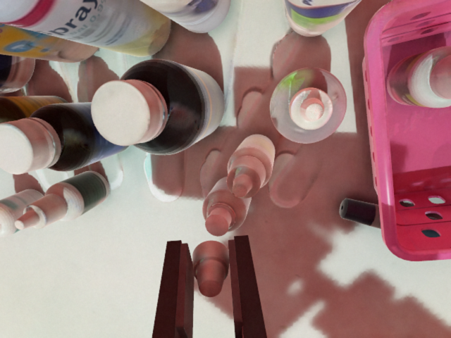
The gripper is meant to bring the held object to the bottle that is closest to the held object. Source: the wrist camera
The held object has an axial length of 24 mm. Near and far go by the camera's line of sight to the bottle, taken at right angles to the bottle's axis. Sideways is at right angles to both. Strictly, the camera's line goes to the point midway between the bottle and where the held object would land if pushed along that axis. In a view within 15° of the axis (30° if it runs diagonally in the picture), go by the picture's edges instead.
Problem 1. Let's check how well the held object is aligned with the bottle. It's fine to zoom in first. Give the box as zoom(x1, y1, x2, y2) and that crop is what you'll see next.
zoom(150, 190, 260, 300)
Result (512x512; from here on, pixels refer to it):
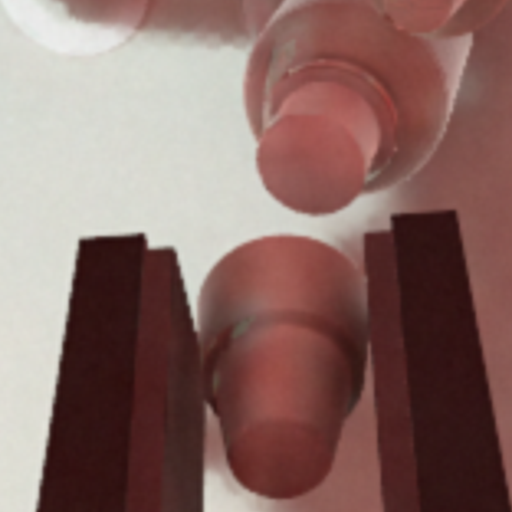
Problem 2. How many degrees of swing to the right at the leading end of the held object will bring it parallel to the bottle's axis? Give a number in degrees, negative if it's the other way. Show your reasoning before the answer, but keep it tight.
Leading end at (285, 306)
20 mm back along its center line: (281, 431)
If it were straight, that would be at (235, 421)
The difference has a component of 46.2 px to the right
At about 10.2 px/mm, that's 46.2 / 10.2 = 4.5 mm
Its back end leans asin(4.5 / 20) = 13° that way, so its leading end points to the left
Final answer: 13
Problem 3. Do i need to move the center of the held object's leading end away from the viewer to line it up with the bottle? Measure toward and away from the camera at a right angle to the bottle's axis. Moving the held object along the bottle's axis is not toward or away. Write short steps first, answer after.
Leading end at (285, 306), bottle at (310, 165)
Gap along the axis ≈ 21.0 mm
Pushed straight on, it lands at (325, 214)
Its miss has a component of 38.0 px away from the viewer
Scale that way ≈ 6.84 px/mm
Offset = 38.0 / 6.84 = 5.6 mm
Final answer: no
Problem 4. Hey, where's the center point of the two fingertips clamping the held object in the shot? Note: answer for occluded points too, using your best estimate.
(279, 302)
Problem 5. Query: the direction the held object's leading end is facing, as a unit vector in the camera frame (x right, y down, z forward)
[-0.03, -0.31, 0.95]
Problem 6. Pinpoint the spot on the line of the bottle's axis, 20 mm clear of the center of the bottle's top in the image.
(269, 247)
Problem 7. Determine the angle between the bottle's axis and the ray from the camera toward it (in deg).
30
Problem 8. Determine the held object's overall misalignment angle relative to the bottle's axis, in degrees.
13
